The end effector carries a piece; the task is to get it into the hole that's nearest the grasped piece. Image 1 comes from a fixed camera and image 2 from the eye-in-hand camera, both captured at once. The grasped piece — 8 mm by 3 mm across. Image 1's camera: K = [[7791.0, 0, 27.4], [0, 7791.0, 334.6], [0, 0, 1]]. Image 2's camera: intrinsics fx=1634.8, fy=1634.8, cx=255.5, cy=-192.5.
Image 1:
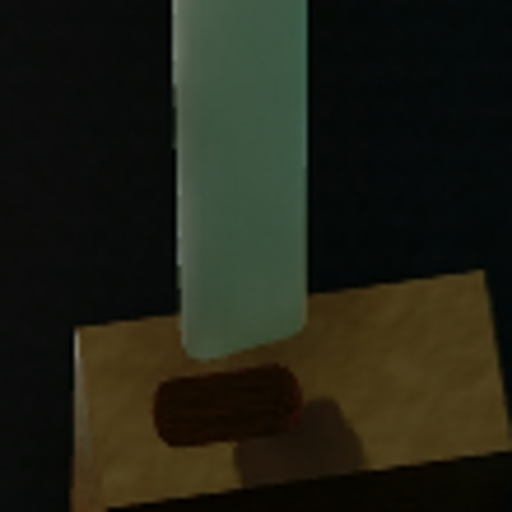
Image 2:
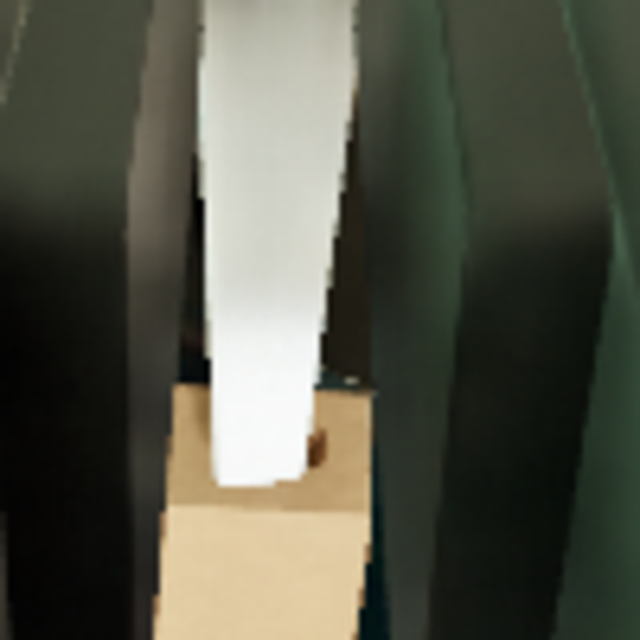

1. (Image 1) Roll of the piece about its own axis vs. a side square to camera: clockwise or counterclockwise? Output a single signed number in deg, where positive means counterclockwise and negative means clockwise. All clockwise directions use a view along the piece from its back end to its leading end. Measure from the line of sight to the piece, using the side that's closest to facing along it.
18
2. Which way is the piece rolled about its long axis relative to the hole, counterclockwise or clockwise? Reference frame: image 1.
counterclockwise
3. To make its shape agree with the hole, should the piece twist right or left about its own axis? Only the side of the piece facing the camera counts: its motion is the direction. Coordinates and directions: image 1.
left
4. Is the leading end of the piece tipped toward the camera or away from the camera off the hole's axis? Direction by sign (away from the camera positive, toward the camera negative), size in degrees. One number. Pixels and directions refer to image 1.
-15
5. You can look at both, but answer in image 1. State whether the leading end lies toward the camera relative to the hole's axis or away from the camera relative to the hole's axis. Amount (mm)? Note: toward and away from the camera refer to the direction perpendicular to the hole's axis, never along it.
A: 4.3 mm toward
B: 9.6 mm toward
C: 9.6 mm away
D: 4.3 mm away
D
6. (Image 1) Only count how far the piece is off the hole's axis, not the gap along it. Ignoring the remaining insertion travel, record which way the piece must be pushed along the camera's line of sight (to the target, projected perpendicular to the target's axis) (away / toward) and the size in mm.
Toward, 4.3 mm
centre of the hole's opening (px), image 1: [227, 406]
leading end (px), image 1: [243, 328]
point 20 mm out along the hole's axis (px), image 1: [235, 322]
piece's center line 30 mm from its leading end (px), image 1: [240, 73]
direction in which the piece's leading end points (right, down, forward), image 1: [0.03, 0.51, 0.86]
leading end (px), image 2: [259, 465]
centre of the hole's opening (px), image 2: [276, 443]
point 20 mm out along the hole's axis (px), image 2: [284, 319]
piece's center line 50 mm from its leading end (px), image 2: [268, 268]
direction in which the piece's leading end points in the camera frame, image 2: [-0.01, 0.58, 0.81]
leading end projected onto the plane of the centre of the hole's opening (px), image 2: [258, 484]
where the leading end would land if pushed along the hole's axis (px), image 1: [241, 342]
